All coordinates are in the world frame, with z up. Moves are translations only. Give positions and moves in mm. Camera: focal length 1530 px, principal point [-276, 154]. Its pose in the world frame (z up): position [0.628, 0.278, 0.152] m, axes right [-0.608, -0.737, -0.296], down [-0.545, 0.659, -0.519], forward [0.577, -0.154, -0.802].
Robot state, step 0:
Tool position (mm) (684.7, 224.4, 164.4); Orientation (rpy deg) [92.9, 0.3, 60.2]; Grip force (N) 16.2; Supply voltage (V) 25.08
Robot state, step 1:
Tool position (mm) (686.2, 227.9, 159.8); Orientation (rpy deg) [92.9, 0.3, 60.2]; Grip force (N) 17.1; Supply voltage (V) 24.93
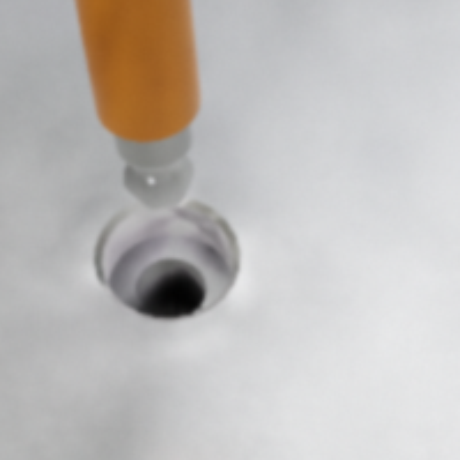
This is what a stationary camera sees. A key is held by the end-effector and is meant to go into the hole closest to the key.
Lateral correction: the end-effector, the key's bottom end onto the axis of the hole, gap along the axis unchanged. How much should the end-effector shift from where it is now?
(3.9, -3.1, 0.0)
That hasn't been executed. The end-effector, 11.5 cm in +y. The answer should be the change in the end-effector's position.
(0.0, 115.0, 0.0)
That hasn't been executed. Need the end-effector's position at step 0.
(684.7, 224.4, 164.4)
